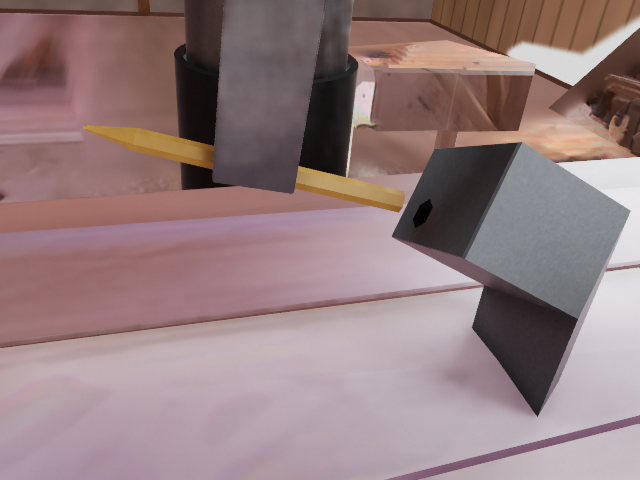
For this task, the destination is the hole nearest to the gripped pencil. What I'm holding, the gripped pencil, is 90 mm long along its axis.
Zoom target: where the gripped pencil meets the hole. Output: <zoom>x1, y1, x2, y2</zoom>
<zoom>290, 110, 450, 270</zoom>
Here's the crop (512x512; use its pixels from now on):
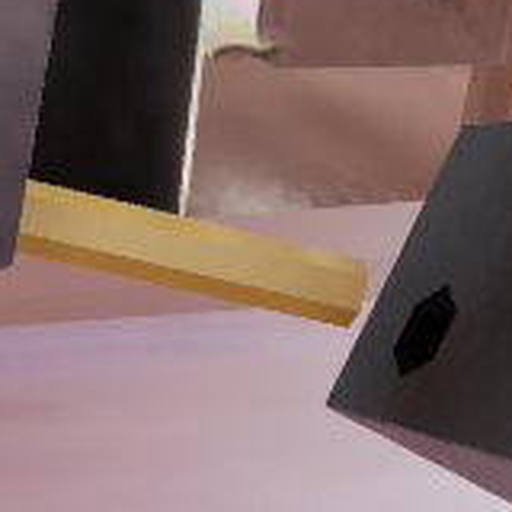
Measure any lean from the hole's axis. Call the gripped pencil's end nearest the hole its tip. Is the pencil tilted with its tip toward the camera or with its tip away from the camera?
It's tilted 6.4° with its tip toward the camera.
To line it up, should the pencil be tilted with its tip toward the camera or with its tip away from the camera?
Tilt it 6.4° with its tip away from the camera.
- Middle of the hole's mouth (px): [423, 331]
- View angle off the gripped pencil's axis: 74.6°
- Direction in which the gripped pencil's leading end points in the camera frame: [0.97, 0.21, 0.14]
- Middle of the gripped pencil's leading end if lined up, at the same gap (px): [357, 295]
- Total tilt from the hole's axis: 16.1°
